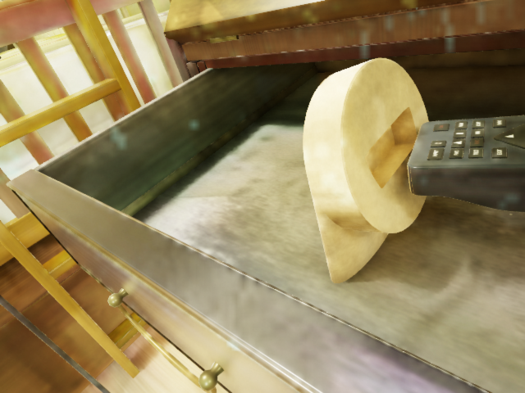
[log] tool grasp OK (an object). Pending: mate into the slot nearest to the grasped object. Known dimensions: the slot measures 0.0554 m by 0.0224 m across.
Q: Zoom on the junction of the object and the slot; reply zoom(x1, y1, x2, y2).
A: zoom(305, 80, 525, 300)
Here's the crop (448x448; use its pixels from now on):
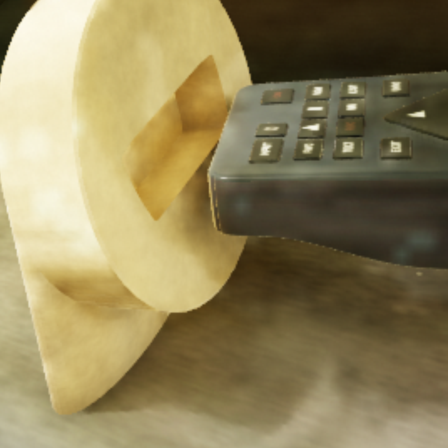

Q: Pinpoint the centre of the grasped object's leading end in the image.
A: (223, 157)

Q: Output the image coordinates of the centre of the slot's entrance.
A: (182, 135)

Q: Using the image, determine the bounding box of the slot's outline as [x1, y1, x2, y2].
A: [122, 54, 227, 216]

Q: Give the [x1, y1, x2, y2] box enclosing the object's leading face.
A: [203, 88, 238, 228]

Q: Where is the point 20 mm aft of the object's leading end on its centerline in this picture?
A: (312, 155)

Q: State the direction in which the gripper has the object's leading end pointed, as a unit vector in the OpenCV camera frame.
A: [-0.83, -0.04, 0.56]

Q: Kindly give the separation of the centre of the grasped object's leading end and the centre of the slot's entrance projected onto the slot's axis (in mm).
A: 7.5 mm

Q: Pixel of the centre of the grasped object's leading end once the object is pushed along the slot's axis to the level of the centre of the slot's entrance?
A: (196, 160)

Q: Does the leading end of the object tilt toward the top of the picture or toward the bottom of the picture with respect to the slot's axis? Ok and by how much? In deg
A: up, 5°

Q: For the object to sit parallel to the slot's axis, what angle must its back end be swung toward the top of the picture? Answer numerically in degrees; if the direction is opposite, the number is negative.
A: +5

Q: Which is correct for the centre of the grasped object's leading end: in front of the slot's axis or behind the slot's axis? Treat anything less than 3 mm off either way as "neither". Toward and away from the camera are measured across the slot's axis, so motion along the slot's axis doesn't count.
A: behind

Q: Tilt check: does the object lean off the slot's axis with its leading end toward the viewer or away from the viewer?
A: toward

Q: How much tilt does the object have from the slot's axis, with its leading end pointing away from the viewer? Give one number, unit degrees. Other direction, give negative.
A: -16

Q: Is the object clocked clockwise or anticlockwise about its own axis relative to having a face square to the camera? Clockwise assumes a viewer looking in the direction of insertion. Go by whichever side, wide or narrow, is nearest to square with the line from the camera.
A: anticlockwise

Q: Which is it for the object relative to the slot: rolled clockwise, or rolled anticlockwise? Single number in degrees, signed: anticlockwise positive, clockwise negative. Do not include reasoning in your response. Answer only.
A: -2
